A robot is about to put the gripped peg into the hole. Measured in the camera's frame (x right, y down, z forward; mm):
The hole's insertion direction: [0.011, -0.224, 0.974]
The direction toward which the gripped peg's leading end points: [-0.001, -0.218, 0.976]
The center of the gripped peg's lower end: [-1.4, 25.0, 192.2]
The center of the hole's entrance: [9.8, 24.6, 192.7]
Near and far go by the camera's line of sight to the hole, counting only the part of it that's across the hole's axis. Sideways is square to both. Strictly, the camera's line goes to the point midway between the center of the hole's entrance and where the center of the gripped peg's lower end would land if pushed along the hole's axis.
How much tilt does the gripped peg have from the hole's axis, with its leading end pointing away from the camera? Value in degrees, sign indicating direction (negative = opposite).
0
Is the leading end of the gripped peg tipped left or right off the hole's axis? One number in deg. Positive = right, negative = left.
-1
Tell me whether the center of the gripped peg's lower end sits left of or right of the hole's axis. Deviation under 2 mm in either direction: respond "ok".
Left
